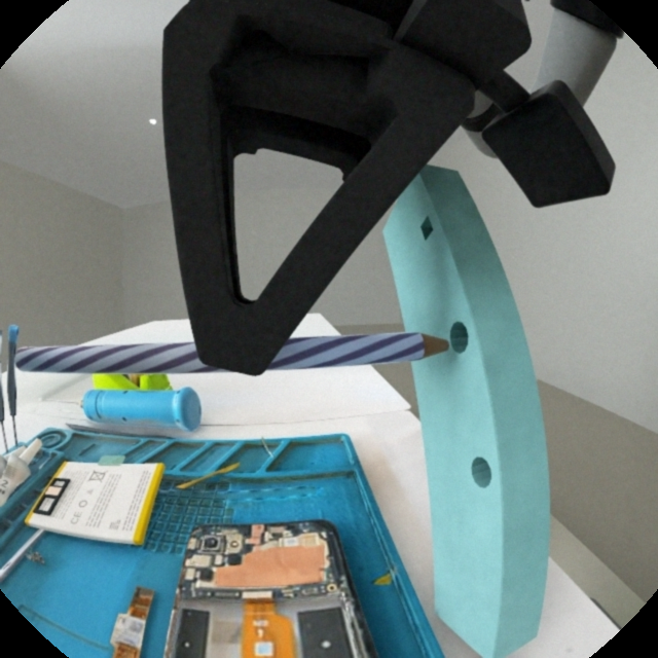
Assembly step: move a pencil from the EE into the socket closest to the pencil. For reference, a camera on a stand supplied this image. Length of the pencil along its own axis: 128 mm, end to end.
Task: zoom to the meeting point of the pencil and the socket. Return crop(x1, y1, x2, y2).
crop(330, 250, 500, 420)
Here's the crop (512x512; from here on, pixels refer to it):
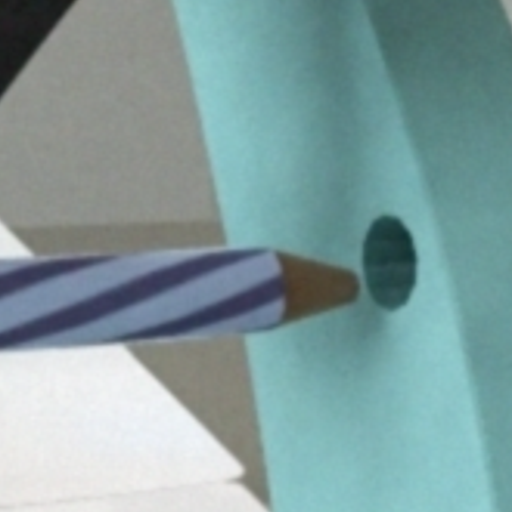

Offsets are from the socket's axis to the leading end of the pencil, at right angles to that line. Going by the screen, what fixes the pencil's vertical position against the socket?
Bring it higher

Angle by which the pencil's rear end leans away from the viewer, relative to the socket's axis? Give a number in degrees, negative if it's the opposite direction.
0

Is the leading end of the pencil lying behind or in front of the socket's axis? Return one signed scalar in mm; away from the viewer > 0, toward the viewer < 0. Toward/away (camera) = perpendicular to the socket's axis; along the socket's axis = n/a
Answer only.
0
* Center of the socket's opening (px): (388, 262)
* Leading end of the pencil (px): (352, 285)
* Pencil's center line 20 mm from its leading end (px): (147, 300)
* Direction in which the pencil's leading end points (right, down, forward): [0.98, -0.04, 0.18]
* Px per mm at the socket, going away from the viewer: 6.1
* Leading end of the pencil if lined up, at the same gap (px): (353, 265)
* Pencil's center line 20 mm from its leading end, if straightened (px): (147, 302)
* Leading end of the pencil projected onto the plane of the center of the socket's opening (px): (387, 282)
